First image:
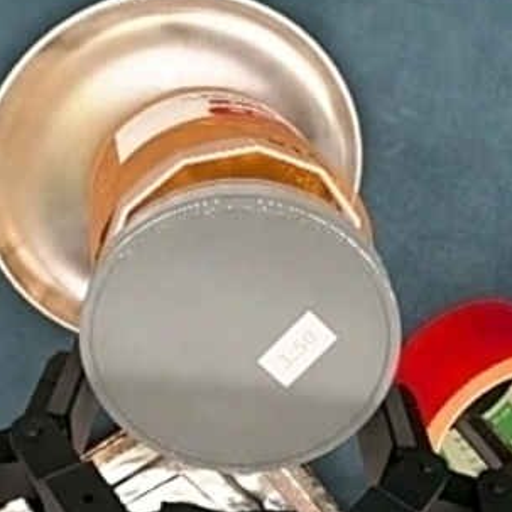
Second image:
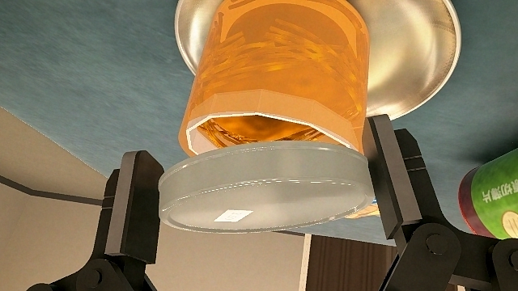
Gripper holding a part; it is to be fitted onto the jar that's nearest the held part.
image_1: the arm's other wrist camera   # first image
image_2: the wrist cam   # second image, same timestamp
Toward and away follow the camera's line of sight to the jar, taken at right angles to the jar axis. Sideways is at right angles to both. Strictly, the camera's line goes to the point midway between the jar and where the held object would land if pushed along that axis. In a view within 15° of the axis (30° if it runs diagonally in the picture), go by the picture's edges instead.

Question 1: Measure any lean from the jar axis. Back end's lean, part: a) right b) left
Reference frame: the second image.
a

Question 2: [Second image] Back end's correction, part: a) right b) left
b
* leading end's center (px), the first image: (240, 328)
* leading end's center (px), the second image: (264, 183)
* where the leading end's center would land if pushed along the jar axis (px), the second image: (270, 150)

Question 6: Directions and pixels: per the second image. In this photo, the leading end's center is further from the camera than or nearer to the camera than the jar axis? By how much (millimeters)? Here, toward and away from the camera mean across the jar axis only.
8.3 mm nearer

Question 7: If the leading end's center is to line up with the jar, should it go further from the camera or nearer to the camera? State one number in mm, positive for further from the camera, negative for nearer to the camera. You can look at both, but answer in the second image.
8.3

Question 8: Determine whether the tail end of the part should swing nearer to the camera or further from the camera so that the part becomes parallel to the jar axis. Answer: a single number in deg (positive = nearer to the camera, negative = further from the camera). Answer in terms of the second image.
0

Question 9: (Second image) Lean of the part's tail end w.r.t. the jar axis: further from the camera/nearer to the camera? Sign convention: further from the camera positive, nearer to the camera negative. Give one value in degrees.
0
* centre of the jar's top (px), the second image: (269, 157)
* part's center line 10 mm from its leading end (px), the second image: (267, 206)
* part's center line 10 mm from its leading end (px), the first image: (239, 347)
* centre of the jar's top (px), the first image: (237, 276)
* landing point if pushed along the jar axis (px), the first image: (228, 300)
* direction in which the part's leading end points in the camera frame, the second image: [-0.08, -0.91, 0.40]
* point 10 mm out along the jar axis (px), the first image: (246, 293)
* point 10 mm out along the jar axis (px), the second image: (265, 177)

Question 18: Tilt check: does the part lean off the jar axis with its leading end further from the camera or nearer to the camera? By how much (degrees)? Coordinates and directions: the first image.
10 degrees further

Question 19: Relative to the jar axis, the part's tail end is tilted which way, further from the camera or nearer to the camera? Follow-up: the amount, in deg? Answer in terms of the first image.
10 degrees nearer
